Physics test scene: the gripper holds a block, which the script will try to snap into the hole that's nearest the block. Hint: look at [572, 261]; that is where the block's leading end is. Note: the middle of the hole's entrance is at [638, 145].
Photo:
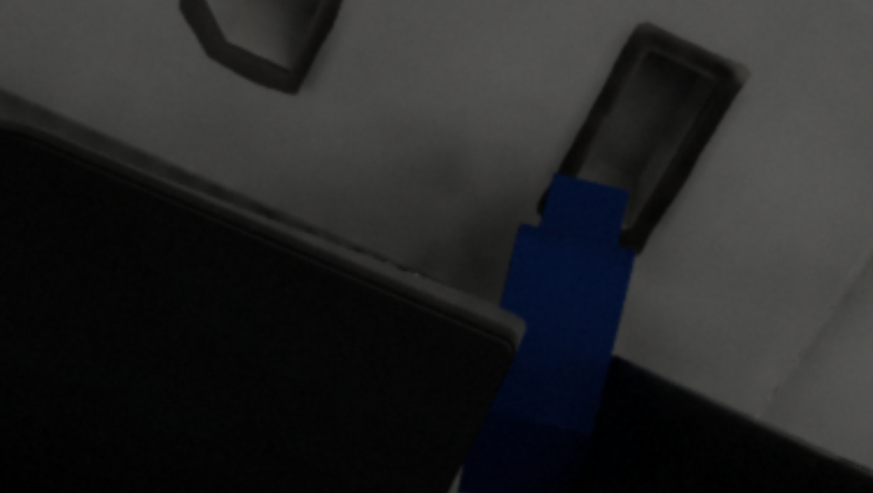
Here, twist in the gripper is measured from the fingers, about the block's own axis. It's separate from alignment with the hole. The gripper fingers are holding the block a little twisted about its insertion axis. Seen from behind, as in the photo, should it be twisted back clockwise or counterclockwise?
Clockwise

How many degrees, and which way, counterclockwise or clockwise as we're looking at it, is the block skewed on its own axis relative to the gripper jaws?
13 degrees counterclockwise

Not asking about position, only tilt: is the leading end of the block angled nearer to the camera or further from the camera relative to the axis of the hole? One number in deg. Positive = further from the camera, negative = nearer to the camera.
-4

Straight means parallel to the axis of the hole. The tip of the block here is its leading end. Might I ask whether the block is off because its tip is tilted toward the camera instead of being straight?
Yes

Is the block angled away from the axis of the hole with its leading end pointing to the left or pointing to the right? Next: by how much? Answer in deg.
right, 1°

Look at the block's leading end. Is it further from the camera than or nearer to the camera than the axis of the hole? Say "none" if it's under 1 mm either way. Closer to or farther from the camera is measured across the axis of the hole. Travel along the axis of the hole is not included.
further

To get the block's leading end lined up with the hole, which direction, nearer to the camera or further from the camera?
nearer

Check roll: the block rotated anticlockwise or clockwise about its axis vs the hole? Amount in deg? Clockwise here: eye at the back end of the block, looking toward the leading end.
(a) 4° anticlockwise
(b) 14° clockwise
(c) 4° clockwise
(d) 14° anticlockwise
d

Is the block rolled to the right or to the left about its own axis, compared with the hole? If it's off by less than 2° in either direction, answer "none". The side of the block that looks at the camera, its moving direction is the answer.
left

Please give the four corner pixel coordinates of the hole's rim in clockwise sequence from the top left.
[648, 47], [721, 82], [629, 236], [559, 204]

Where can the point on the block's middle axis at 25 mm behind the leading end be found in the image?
[525, 454]

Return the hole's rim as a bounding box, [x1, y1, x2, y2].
[559, 47, 721, 236]

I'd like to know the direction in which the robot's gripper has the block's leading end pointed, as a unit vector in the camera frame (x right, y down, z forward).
[0.10, -0.58, 0.81]

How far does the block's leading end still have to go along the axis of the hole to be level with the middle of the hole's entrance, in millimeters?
11.3 mm

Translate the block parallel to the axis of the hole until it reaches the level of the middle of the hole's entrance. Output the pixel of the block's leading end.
[586, 194]
